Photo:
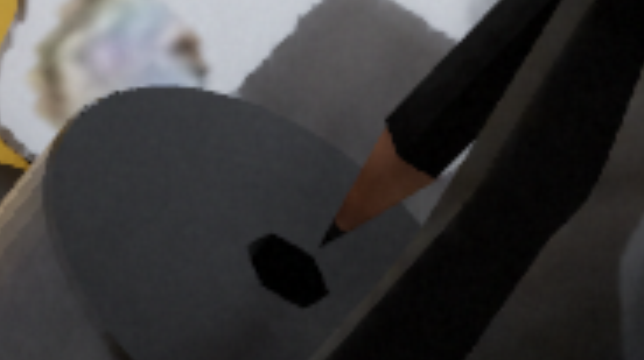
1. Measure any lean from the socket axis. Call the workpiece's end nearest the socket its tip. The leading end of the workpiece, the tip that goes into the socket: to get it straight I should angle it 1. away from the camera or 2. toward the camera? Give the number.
2
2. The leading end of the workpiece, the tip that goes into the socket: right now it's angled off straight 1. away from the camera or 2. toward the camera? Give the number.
1
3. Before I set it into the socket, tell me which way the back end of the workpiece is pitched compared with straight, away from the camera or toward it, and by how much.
Toward the camera by 8°
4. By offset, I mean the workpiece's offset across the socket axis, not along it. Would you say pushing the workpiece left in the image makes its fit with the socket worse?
No
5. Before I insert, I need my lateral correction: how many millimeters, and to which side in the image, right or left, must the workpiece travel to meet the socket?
0.8 mm, left
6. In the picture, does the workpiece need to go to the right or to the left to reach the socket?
It needs to go to the left.
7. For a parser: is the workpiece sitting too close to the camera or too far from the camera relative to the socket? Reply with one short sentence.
It is too far from the camera.
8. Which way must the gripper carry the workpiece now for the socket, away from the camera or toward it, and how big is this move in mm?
Toward the camera, 1.7 mm.
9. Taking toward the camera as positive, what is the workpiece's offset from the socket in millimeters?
-1.7 mm
